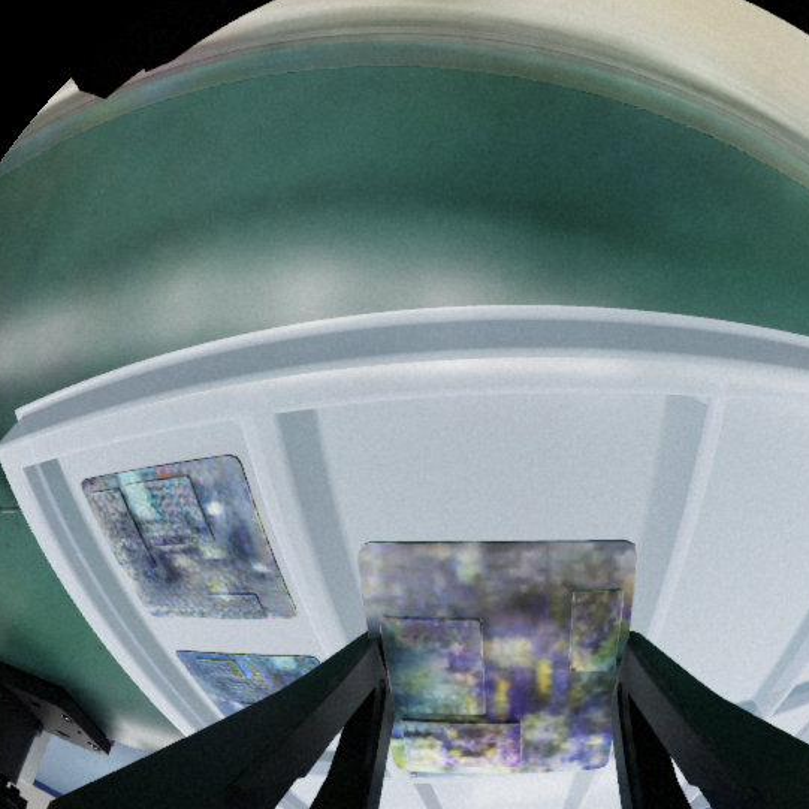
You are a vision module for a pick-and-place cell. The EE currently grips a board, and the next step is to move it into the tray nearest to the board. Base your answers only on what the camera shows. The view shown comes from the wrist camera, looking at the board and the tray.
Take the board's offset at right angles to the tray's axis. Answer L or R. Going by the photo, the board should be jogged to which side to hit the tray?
R
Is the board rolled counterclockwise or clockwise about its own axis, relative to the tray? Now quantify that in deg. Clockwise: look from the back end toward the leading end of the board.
clockwise, 0.9°
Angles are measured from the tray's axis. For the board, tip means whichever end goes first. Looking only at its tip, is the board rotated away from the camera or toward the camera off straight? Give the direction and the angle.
Away from the camera, 19.9°
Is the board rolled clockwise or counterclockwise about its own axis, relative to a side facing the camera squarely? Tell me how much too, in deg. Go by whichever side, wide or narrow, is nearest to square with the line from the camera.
counterclockwise, 1.5°
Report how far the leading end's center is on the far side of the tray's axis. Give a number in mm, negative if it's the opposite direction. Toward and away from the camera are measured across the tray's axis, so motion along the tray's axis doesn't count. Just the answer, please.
-28
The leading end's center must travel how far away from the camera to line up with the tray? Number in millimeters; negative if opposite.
28
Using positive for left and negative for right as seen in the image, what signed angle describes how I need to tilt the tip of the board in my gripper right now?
4.1°
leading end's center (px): (499, 677)
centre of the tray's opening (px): (504, 672)
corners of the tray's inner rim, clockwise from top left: (271, 412), (715, 395), (601, 761), (409, 779)
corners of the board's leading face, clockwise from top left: (356, 540), (638, 538), (607, 766), (396, 767)
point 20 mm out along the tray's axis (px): (512, 728)
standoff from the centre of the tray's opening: 21 mm
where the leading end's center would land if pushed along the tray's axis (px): (491, 612)
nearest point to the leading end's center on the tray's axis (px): (512, 730)
